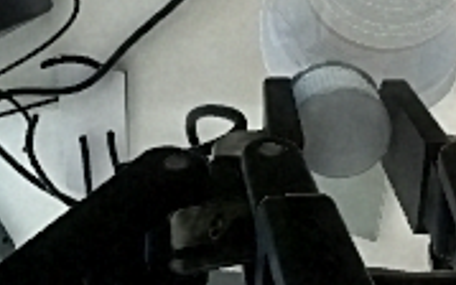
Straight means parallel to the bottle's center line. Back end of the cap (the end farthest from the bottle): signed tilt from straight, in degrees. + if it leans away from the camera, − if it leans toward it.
-14.5°

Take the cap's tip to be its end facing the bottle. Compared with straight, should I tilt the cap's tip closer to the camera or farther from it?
Closer to the camera.

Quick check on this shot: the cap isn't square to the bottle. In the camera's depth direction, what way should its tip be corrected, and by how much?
Toward the camera, 14.5°

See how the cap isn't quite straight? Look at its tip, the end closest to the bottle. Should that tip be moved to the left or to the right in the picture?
Right

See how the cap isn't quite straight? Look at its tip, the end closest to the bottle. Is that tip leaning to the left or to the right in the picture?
Left
